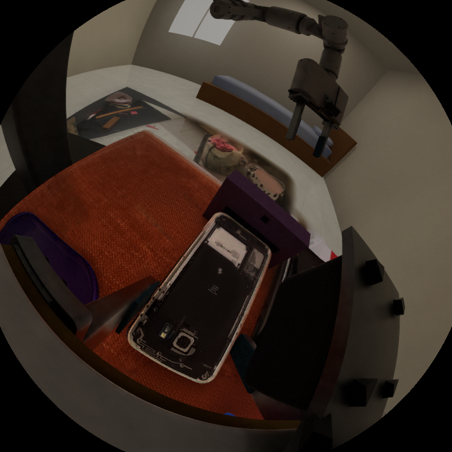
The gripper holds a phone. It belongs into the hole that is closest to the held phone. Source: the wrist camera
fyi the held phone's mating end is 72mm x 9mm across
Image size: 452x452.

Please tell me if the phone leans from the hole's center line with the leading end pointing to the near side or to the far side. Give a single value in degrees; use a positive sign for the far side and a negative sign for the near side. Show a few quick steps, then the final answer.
Leading end at [245, 231]
50 mm back along its center line: [224, 270]
If it were straight, that would be at [223, 268]
The difference has a component of 1.5 px to the far side
At about 0.58 px/mm, that's 1.5 / 0.58 = 2.6 mm
Its tail end leans asin(2.6 / 50) = 3° that way, so its leading end points to the near side
Answer: -3
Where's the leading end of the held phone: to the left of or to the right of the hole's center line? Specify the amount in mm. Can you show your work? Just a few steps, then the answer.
Leading end at [245, 231], hole at [251, 231]
Gap along the axis ≈ 3.1 mm
Pushed straight in, it lands at [246, 229]
Its miss has a component of 5.0 px left
Scale that way ≈ 0.97 px/mm
Offset = 5.0 / 0.97 = 5.2 mm
Answer: Left, 5.2 mm
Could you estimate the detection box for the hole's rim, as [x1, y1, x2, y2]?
[221, 205, 281, 254]
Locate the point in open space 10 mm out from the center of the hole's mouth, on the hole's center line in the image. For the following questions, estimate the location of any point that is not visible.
[248, 237]
